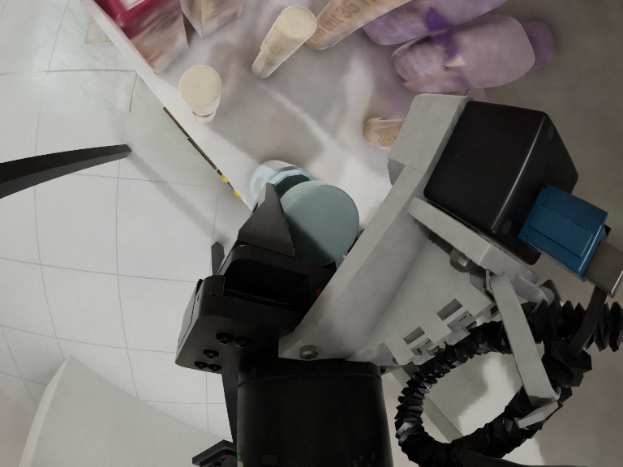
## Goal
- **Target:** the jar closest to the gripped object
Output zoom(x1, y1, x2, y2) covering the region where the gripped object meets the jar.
zoom(240, 160, 360, 280)
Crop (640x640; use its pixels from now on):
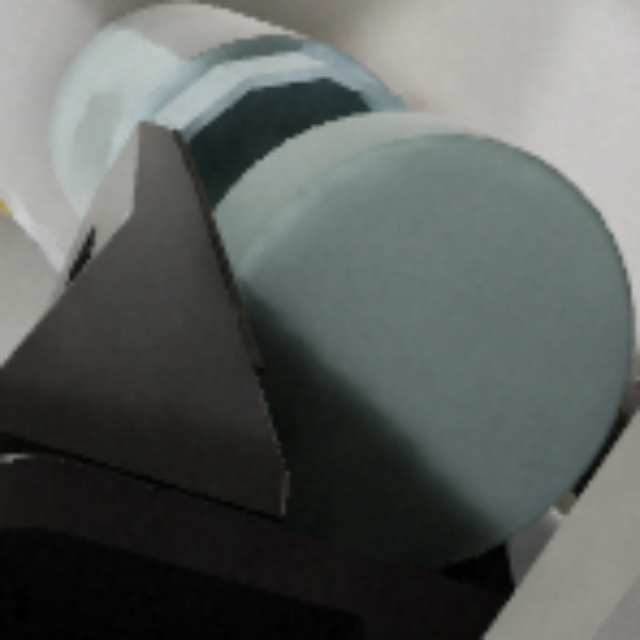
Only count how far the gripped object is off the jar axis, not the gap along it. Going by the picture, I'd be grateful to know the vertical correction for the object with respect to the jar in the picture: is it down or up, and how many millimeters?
Up, 4 mm
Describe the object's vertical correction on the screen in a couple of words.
Move it up
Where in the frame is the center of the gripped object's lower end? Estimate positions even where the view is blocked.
(378, 317)
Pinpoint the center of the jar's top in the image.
(303, 223)
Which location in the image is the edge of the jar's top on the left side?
(146, 237)
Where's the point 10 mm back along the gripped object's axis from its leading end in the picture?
(414, 346)
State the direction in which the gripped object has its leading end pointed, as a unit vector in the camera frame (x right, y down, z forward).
[-0.33, -0.32, 0.89]
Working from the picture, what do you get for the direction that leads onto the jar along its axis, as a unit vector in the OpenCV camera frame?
[-0.34, -0.32, 0.89]
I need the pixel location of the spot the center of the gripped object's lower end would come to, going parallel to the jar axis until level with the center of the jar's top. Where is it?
(310, 261)
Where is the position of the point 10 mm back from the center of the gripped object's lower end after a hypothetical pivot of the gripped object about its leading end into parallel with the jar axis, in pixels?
(414, 345)
